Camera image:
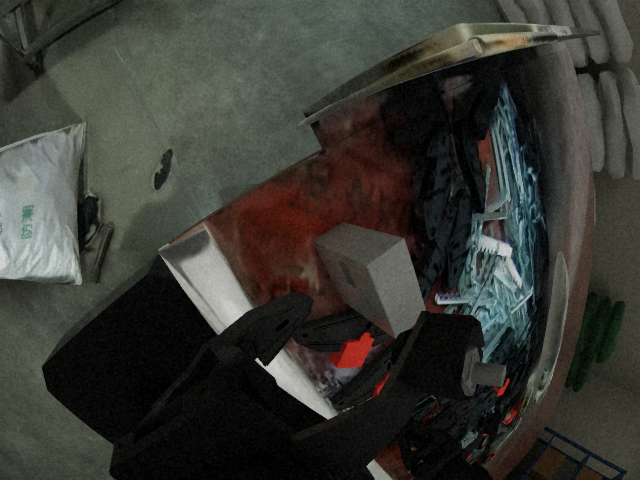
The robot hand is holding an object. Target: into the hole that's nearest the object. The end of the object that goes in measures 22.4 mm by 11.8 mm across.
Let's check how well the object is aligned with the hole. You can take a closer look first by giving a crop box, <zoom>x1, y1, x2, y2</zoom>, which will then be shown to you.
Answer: <zoom>190, 170, 380, 360</zoom>
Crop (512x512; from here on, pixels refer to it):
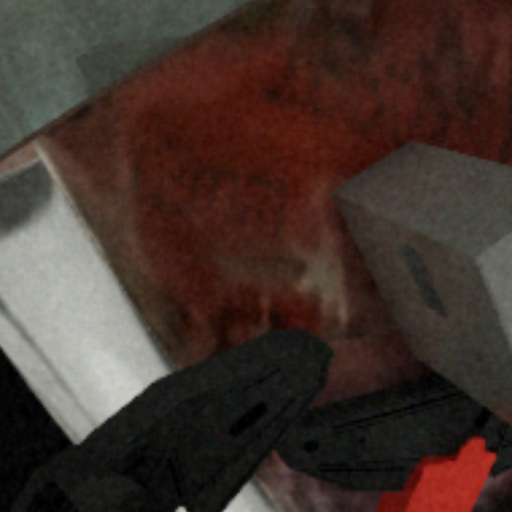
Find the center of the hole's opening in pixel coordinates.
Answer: (421, 278)
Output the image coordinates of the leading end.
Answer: (320, 340)
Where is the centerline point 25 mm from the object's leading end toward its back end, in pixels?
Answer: (250, 401)
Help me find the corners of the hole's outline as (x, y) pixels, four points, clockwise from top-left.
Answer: (394, 238), (417, 250), (448, 318), (425, 304)
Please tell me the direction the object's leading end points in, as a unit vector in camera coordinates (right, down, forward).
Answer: [0.71, -0.57, 0.42]
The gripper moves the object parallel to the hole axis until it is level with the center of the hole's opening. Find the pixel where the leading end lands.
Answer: (414, 276)
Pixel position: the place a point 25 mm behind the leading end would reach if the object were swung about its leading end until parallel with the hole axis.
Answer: (242, 392)
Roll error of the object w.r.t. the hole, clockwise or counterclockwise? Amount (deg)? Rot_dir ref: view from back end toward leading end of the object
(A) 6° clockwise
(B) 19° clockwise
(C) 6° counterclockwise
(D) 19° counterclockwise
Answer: B
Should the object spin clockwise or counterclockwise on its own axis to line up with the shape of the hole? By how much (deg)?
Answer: 19° counterclockwise
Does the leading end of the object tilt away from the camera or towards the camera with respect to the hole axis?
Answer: Away
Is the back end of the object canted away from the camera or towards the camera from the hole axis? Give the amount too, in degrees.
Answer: 8° towards
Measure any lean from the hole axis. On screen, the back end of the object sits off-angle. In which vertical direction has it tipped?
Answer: Down
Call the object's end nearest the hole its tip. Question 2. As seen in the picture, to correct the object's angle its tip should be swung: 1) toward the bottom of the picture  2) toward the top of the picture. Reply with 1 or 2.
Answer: 1
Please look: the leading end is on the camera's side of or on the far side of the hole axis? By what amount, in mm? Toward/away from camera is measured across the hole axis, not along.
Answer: Unclear from this view: probably between 3.0 mm to the far side and 13.0 mm to the far side. I'd look again from closer, or from another side.
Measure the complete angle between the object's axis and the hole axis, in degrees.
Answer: 10
